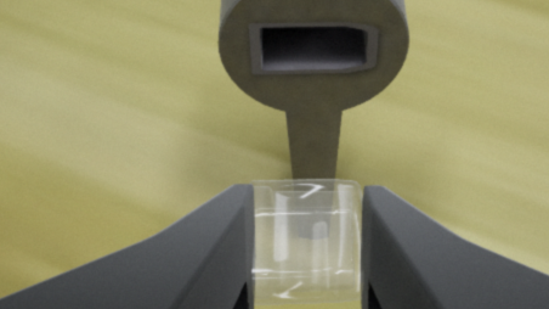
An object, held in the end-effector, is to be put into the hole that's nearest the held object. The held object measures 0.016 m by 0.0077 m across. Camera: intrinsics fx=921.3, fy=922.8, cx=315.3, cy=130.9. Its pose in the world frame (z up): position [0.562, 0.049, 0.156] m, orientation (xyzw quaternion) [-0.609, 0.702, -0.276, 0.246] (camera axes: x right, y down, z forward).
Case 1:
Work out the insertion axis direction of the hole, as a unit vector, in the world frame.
[0.99, -0.11, 0.00]
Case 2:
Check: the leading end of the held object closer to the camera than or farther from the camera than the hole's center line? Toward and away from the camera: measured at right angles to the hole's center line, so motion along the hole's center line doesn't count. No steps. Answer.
closer
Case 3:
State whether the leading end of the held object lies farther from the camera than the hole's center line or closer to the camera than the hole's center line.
closer
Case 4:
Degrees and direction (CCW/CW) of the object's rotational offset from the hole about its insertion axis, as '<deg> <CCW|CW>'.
2 CCW
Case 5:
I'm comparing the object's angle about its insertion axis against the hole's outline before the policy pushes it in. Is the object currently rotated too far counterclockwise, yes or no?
Yes.
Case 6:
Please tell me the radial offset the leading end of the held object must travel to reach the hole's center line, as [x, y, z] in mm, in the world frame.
[-0.2, -1.9, -0.7]
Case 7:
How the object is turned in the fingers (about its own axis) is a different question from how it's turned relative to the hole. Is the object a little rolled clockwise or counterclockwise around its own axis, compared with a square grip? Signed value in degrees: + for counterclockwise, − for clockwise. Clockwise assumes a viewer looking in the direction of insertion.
2
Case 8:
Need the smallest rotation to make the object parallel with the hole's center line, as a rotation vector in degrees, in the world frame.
[1, 6, 1]
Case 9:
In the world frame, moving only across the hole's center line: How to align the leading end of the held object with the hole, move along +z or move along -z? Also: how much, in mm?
0.7 mm -z
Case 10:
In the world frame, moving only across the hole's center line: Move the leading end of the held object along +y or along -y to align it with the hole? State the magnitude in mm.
1.9 mm -y
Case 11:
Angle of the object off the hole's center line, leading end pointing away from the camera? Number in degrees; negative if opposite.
-6
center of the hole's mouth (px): [314, 48]
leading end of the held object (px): [305, 190]
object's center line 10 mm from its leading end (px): [306, 250]
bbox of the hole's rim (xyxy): [259, 26, 367, 70]
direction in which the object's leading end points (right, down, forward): [-0.01, -0.79, 0.61]
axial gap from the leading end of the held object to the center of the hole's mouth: 31.2 mm
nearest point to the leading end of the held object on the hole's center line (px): [319, 192]
